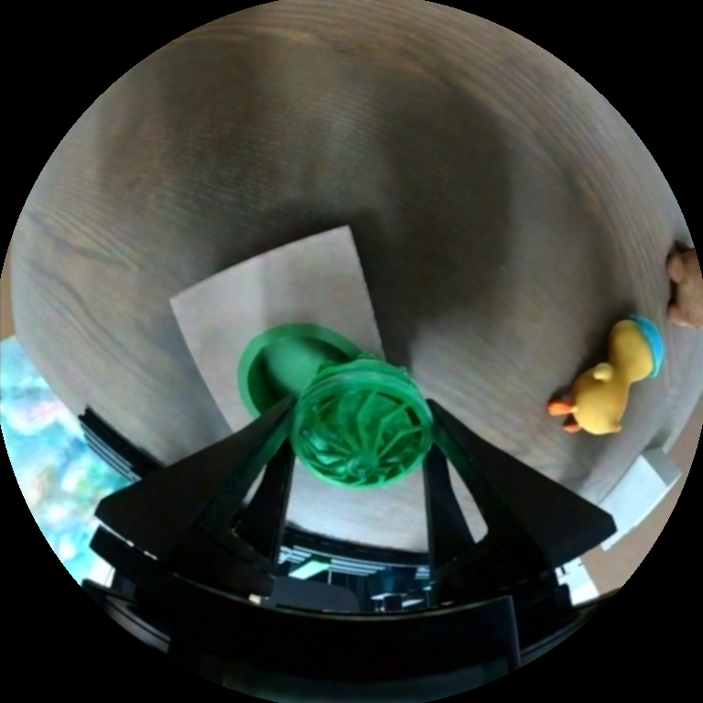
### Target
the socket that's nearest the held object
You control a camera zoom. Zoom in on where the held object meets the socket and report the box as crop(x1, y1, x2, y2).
crop(190, 220, 570, 600)
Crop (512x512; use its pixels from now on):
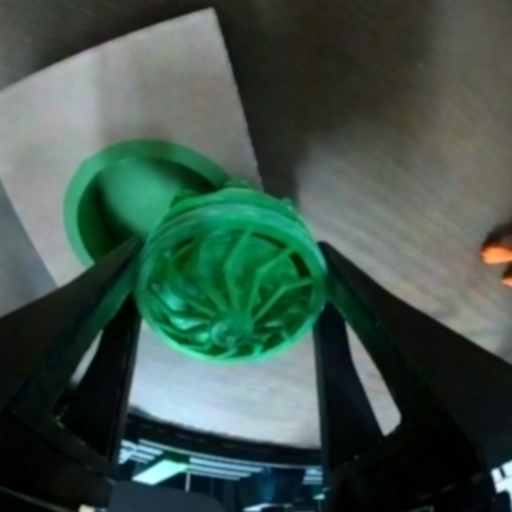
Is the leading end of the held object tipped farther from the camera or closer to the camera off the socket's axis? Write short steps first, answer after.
If it were straight, the held object would be seen about 36° from end-on
It's seen about 32° from end-on
Its back end leans 36 - 32 = 4° closer to the camera, so its leading end points farther from the camera
Final answer: farther
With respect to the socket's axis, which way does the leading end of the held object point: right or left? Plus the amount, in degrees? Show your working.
Leading end at (230, 252)
30 mm back along its center line: (230, 319)
If it were straight, that would be at (230, 324)
The difference has a component of 1.6 px left
At about 4.16 px/mm, that's 1.6 / 4.16 = 0.4 mm
Its back end leans asin(0.4 / 30) = 1° that way, so its leading end points right
Final answer: right, 1°
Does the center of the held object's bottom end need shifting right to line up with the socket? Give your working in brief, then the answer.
Leading end at (230, 252), socket at (152, 234)
Gap along the axis ≈ 1.9 mm
Pushed straight in, it lands at (230, 249)
Its miss has a component of 79.0 px right
Scale that way ≈ 3.18 px/mm
Offset = 79.0 / 3.18 = 24.8 mm
Final answer: no
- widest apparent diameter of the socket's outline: 163 px
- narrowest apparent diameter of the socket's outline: 134 px
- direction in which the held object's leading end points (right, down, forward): [0.03, -0.33, 0.94]
